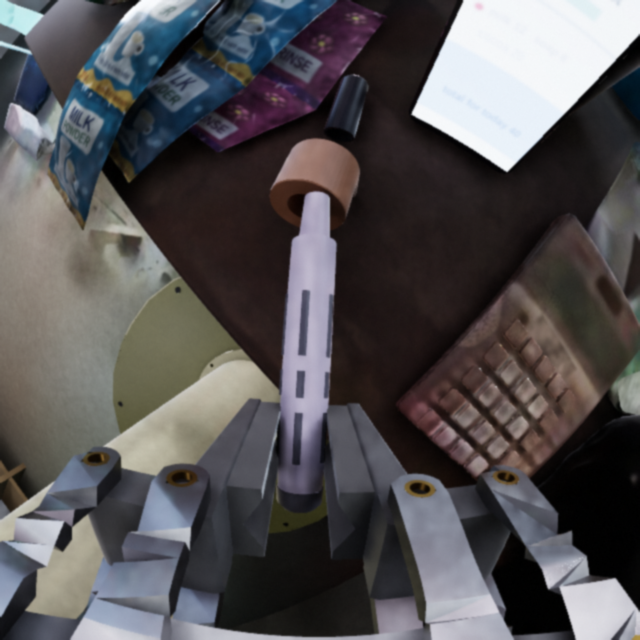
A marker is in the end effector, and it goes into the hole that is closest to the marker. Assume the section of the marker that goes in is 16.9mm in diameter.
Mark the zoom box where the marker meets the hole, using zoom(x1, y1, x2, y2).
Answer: zoom(160, 130, 430, 400)
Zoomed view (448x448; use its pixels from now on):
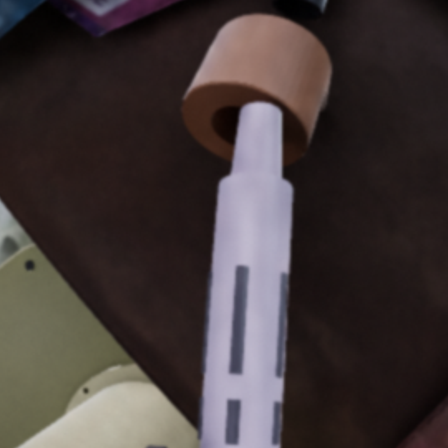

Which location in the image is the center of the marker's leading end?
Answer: x=261, y=112

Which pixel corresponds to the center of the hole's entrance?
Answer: x=243, y=129

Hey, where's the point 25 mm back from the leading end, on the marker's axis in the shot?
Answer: x=254, y=207

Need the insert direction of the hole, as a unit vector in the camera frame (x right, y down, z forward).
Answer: [0.28, -0.91, 0.30]

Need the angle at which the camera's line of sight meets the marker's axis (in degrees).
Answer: 59.5

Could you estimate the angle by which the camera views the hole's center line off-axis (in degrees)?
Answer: 54.2

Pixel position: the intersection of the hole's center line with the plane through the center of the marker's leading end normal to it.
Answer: x=241, y=134

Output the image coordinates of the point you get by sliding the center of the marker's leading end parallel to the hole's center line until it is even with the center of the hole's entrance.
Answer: x=263, y=107

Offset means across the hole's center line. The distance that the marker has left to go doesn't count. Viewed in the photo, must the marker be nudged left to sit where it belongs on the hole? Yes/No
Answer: Yes

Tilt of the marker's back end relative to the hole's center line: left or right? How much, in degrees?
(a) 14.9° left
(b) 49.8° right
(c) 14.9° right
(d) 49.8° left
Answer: c

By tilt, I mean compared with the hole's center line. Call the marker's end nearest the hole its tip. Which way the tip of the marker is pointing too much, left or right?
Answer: It points too much to the left.

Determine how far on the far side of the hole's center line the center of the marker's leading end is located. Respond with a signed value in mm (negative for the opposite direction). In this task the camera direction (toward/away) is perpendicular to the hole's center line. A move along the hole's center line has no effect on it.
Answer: -12

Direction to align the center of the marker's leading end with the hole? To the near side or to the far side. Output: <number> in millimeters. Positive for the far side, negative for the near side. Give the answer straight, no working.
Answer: +12

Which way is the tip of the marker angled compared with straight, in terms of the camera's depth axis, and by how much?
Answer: Toward the camera, 6.3°

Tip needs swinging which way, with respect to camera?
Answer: Away from the camera.
